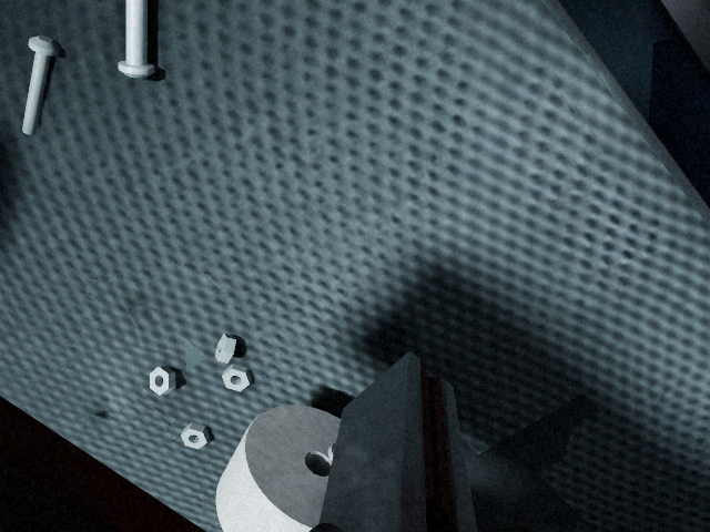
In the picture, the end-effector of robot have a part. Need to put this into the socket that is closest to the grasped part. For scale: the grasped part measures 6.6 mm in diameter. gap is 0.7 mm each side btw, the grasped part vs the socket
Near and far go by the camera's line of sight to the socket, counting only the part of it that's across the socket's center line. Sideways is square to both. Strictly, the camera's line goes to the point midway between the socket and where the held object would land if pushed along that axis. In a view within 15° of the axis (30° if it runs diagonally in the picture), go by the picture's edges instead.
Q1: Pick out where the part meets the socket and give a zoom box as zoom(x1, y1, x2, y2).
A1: zoom(260, 390, 380, 510)
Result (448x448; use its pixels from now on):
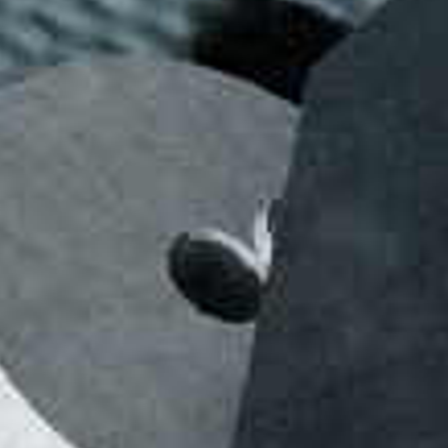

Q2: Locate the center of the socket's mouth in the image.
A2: (220, 275)

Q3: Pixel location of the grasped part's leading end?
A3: (277, 259)

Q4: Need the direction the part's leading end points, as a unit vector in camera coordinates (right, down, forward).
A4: [-0.67, 0.63, 0.39]

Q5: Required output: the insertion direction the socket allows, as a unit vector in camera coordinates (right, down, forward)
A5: [-0.44, 0.79, 0.44]

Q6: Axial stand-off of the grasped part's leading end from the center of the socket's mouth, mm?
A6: 1 mm

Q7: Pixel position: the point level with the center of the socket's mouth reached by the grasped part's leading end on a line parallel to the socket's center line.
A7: (269, 272)

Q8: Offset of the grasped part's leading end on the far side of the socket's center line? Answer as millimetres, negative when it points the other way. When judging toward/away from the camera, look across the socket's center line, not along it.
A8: 3

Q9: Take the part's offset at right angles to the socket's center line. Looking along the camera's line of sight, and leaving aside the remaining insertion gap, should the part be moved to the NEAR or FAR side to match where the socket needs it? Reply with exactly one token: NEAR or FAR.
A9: NEAR

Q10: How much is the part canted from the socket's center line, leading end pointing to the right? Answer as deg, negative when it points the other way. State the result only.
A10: -15.7

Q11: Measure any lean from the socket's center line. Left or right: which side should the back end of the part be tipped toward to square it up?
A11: Left

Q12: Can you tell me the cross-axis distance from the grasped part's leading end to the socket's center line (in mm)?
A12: 4
